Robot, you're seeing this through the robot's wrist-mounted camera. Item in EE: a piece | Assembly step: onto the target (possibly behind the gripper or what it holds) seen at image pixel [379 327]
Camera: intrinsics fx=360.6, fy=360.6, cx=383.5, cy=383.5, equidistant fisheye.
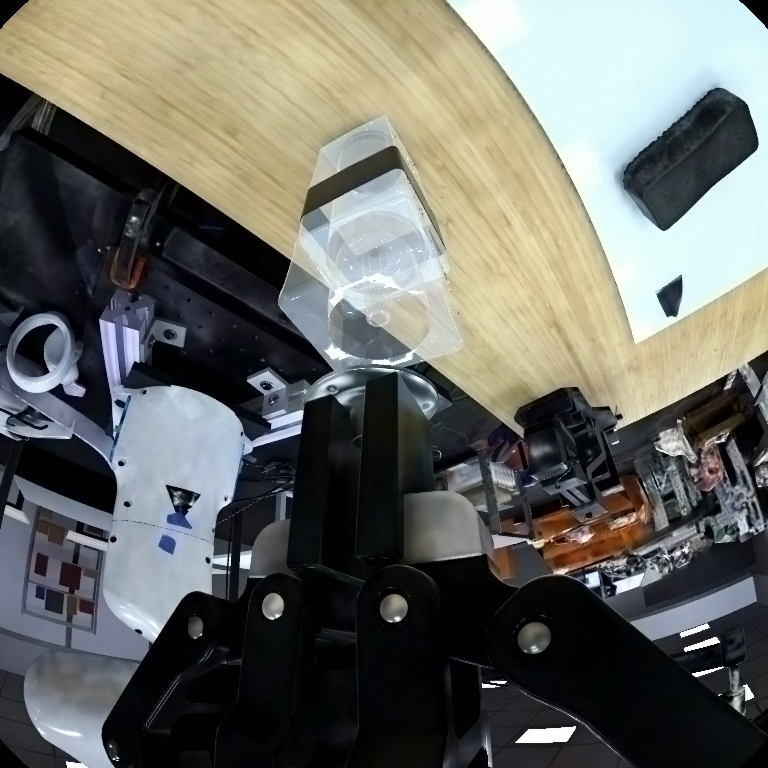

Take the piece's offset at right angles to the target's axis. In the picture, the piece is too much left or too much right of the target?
Too much left
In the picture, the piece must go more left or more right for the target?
More right
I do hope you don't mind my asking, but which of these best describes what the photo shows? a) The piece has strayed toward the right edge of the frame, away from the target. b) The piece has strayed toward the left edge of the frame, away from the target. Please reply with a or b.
b
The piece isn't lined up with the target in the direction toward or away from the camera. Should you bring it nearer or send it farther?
Farther
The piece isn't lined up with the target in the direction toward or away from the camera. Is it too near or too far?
Too near
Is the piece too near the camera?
Yes
